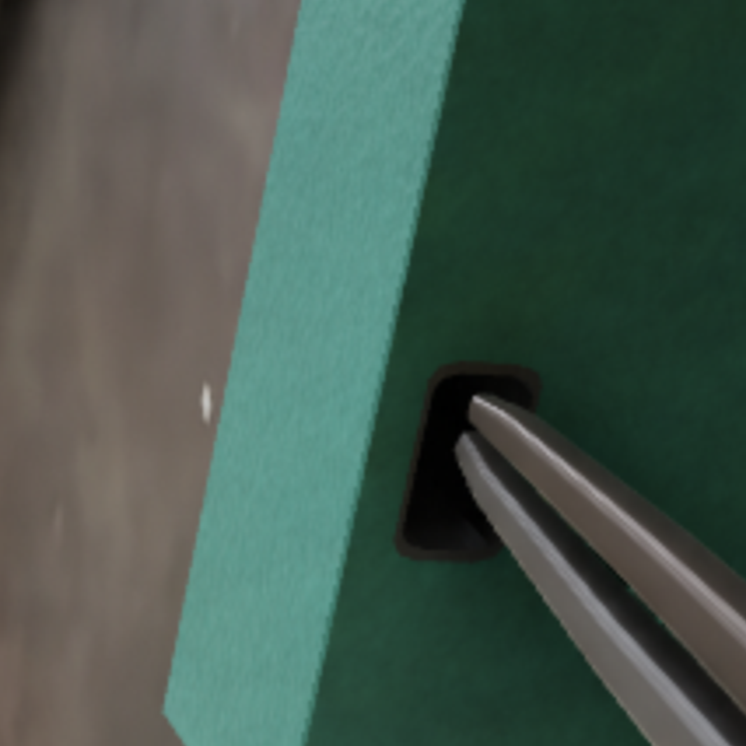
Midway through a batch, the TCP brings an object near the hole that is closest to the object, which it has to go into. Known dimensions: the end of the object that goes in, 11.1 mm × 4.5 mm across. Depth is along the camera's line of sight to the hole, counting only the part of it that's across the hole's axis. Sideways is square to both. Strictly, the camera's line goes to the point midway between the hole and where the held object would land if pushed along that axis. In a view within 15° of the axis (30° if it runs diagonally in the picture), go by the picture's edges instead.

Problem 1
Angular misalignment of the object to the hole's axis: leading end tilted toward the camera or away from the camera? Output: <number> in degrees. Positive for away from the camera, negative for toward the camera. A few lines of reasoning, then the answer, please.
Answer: Leading end at [474, 424]
30 mm back along its center line: [681, 641]
If it were straight, that would be at [638, 593]
The difference has a component of 69.9 px away from the camera
At about 11.08 px/mm, that's 69.9 / 11.08 = 6.3 mm
Its tail end leans asin(6.3 / 30) = 12° that way, so its leading end points toward the camera
So: -12

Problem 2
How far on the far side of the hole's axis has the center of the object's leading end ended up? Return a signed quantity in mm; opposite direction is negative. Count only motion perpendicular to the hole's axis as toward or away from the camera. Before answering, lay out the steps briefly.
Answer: Leading end at [474, 424], hole at [467, 463]
Gap along the axis ≈ 4.7 mm
Pushed straight in, it lands at [451, 400]
Its miss has a component of 56.9 px toward the camera
Scale that way ≈ 10.62 px/mm
Offset = 56.9 / 10.62 = 5.4 mm
So: -5.4

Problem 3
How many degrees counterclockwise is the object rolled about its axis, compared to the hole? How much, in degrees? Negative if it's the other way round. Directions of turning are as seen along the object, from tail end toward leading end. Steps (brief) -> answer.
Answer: Across its leading end, its midline runs from [462, 458] to [486, 389]
Matched to the hole, that would run from [463, 458] to [484, 389]
So it's rolled about 2° clockwise
So: -2
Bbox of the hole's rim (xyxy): [398, 371, 537, 551]
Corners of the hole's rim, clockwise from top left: [437, 371], [537, 377], [497, 551], [398, 548]
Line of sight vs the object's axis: 46°
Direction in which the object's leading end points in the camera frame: [-0.56, -0.54, 0.62]
